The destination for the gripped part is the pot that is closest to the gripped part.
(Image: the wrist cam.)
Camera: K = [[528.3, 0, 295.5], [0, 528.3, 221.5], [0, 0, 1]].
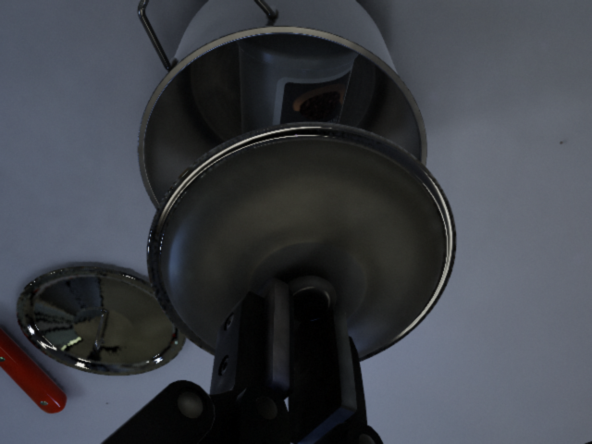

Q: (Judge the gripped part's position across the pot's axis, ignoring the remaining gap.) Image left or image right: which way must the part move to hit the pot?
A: Image left
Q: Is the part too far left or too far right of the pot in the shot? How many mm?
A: Right, 5.9 mm
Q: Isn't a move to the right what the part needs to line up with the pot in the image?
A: No
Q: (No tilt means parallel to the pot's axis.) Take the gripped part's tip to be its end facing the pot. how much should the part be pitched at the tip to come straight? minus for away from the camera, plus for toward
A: +6°
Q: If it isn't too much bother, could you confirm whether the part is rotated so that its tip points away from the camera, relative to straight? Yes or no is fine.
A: Yes
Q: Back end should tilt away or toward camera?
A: away
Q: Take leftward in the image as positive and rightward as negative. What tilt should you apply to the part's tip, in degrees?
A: -3°
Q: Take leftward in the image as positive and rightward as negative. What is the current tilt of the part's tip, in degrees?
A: 3°
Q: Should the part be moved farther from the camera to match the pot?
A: No
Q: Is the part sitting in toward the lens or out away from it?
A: out
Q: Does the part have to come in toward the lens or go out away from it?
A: in
